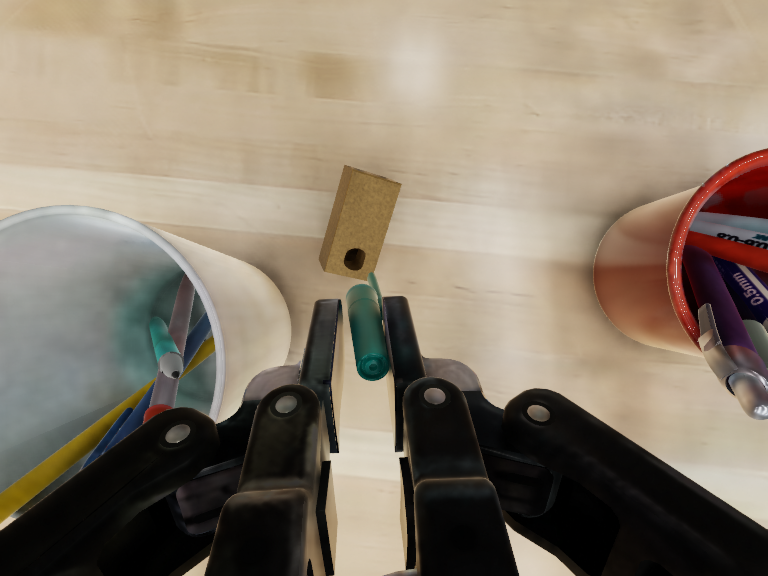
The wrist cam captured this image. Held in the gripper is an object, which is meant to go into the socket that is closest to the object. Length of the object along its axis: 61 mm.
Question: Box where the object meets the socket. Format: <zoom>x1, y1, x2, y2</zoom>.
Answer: <zoom>310, 200, 420, 310</zoom>
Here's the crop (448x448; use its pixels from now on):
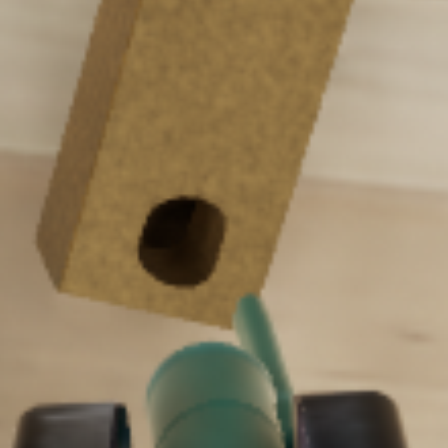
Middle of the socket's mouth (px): (181, 241)
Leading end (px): (248, 308)
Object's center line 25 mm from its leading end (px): (273, 428)
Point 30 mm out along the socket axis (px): (248, 337)
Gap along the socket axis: 32.5 mm
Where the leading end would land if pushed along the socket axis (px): (174, 208)

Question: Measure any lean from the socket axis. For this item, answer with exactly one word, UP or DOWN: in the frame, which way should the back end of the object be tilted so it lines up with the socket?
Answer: UP

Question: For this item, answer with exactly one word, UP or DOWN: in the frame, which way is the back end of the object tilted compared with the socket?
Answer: DOWN

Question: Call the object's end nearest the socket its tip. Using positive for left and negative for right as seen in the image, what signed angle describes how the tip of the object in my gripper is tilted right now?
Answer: -9°

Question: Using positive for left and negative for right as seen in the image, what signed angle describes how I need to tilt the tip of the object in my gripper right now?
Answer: 9°

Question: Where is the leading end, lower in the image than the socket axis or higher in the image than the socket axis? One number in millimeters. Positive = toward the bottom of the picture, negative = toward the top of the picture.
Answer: -3.7

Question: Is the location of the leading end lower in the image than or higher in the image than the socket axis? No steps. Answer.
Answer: Higher
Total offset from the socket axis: 3.7 mm
